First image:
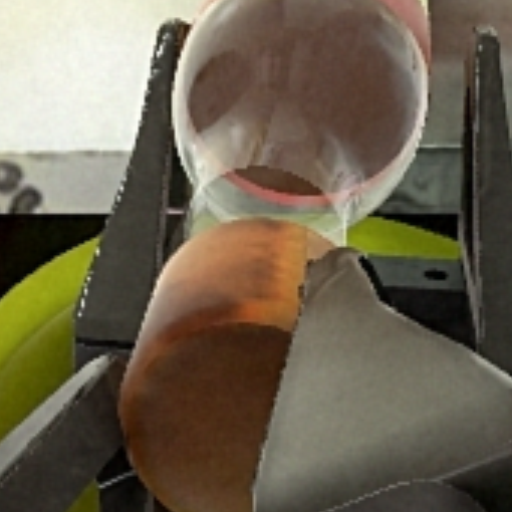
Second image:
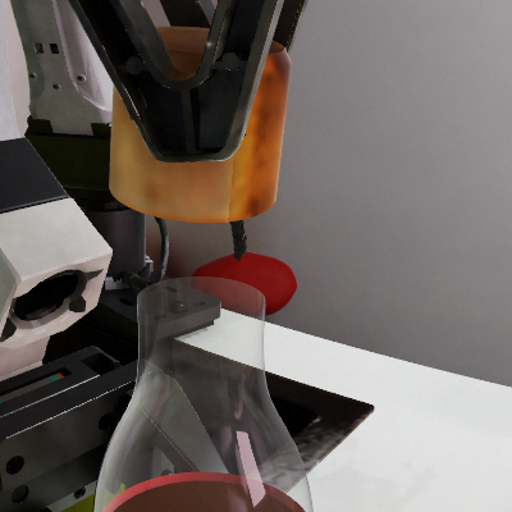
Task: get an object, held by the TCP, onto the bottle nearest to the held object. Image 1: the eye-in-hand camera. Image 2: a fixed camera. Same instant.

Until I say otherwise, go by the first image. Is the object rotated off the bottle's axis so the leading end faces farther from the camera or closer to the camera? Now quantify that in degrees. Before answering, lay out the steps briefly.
If it were straight, the object would be seen about 35° from end-on
It's seen about 27° from end-on
Its rear end leans 35 - 27 = 8° closer to the camera, so its leading end points farther from the camera
Answer: 8 degrees farther
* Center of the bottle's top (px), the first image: (263, 239)
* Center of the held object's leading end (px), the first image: (262, 323)
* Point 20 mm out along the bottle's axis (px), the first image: (247, 308)
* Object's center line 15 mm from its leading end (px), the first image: (255, 376)
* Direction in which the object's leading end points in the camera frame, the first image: [0.14, -0.23, 0.96]
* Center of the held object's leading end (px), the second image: (192, 188)
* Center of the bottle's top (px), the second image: (201, 298)
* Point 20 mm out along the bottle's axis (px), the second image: (201, 202)
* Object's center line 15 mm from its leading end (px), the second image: (198, 112)
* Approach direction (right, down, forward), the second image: [-0.05, 0.99, 0.16]
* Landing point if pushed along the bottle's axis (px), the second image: (192, 302)
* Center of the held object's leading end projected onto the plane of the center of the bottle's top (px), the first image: (279, 241)
